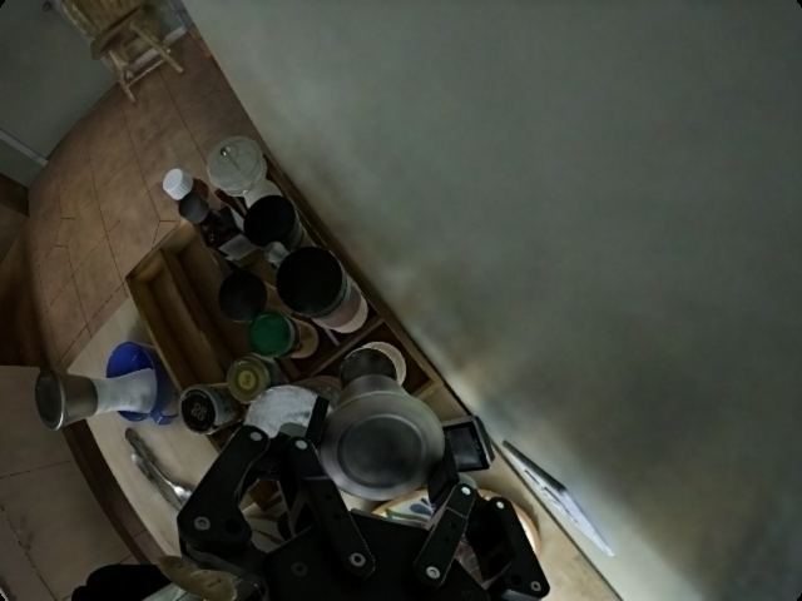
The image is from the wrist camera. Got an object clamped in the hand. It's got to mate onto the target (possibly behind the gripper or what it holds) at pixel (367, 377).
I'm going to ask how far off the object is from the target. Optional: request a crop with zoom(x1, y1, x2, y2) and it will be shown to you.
zoom(280, 310, 460, 490)
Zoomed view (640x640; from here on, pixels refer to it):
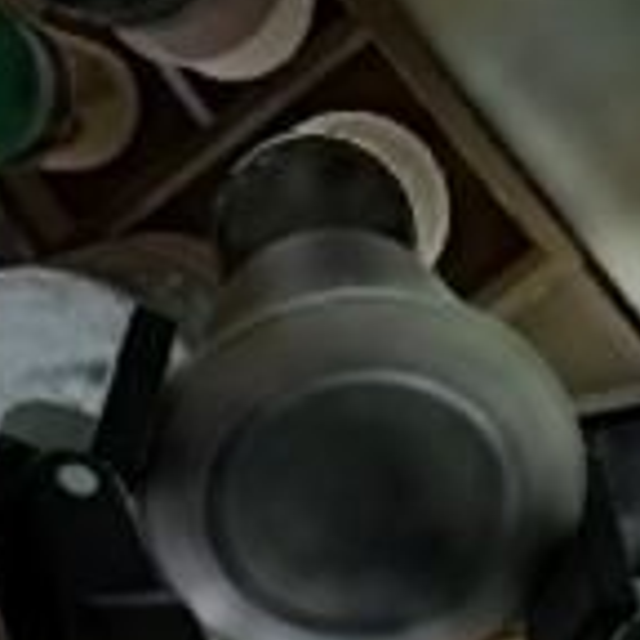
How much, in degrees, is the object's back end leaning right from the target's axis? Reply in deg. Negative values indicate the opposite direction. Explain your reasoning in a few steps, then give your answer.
Leading end at [334, 349]
50 mm back along its center line: [357, 473]
If it were straight, that would be at [310, 402]
The difference has a component of 46.1 px right
At about 6.75 px/mm, that's 46.1 / 6.75 = 6.8 mm
Its back end leans asin(6.8 / 50) = 8° that way, so its leading end points left
Answer: 8
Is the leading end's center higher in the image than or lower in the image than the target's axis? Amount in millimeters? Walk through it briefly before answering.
Leading end at [334, 349], target at [310, 239]
Gap along the axis ≈ 33.6 mm
Pushed straight on, it lands at [346, 325]
Its miss has a component of 85.2 px down in the image
Scale that way ≈ 4.62 px/mm
Offset = 85.2 / 4.62 = 18.4 mm
Answer: 18.4 mm lower
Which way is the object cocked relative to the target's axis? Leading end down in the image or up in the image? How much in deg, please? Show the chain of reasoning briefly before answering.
Leading end at [334, 349]
50 mm back along its center line: [357, 473]
If it were straight, that would be at [310, 402]
The difference has a component of 73.2 px down in the image
At about 6.48 px/mm, that's 73.2 / 6.48 = 11.3 mm
Its back end leans asin(11.3 / 50) = 13° that way, so its leading end points up in the image
Answer: 13° up
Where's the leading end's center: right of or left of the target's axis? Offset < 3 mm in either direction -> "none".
Right
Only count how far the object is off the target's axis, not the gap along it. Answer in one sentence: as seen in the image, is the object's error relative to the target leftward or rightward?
Its error is rightward.
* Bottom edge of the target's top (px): [310, 340]
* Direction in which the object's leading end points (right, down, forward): [-0.14, -0.07, 0.99]
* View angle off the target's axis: 7°
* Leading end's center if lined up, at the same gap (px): [294, 251]
